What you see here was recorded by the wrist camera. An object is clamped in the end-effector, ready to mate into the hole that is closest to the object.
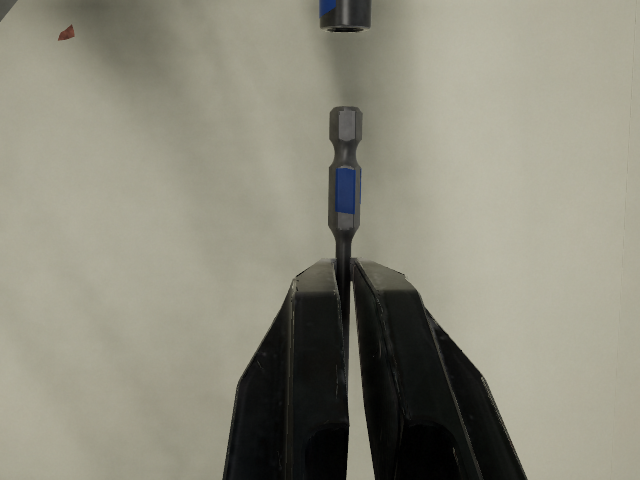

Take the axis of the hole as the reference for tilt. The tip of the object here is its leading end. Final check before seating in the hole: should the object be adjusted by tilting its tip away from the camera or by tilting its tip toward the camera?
It should be adjusted by tilting its tip 9° toward the camera.
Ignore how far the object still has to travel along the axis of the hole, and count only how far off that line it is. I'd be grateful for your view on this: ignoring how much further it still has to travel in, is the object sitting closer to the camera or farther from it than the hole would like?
farther
